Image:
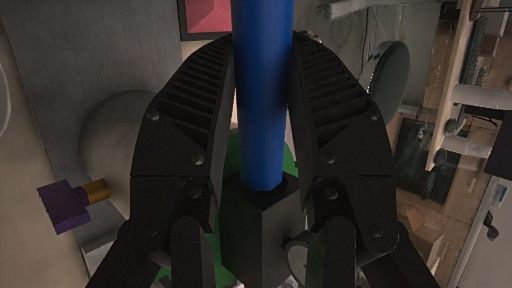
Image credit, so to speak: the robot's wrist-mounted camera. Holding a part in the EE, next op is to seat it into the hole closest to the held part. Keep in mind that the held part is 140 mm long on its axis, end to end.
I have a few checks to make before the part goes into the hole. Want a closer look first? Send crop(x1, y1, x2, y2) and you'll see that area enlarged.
crop(140, 0, 400, 260)
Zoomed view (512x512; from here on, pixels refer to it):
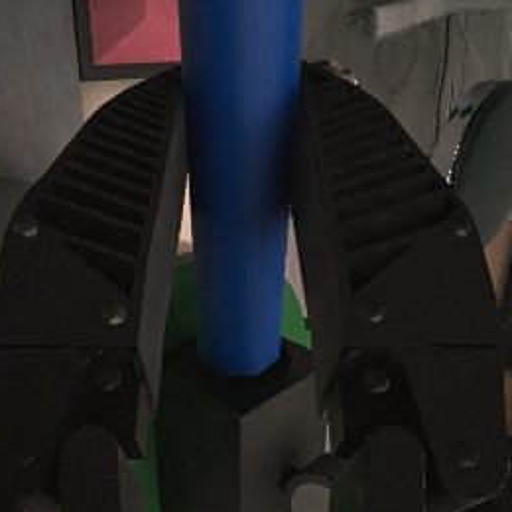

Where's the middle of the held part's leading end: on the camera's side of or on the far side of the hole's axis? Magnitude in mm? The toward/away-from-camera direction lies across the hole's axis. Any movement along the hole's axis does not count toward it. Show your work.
Leading end at (238, 348), hole at (240, 359)
Gap along the axis ≈ 5.0 mm
Pushed straight in, it lands at (238, 363)
Its miss has a component of 4.9 px towards the camera
Scale that way ≈ 1.88 px/mm
Offset = 4.9 / 1.88 = 2.6 mm
Answer: Camera's side, 2.6 mm

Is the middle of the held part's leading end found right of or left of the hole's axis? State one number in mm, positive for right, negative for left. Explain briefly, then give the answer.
Leading end at (238, 348), hole at (240, 359)
Gap along the axis ≈ 5.0 mm
Pushed straight in, it lands at (238, 363)
Its miss has a component of 1.6 px left
Scale that way ≈ 3.47 px/mm
Offset = 1.6 / 3.47 = 0.5 mm
Answer: -0.5

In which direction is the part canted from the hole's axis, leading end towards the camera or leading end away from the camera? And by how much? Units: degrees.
Away, 15°

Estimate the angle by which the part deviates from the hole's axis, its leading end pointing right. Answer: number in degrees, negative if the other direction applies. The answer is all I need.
0

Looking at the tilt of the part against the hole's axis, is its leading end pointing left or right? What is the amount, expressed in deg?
0°

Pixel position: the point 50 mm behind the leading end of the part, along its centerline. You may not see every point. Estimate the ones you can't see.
(239, 193)

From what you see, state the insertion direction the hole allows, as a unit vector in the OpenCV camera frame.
[0.00, 0.91, 0.41]

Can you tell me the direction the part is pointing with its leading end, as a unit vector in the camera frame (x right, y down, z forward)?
[0.01, 0.77, 0.63]

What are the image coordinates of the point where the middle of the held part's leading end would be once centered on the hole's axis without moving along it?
(240, 344)
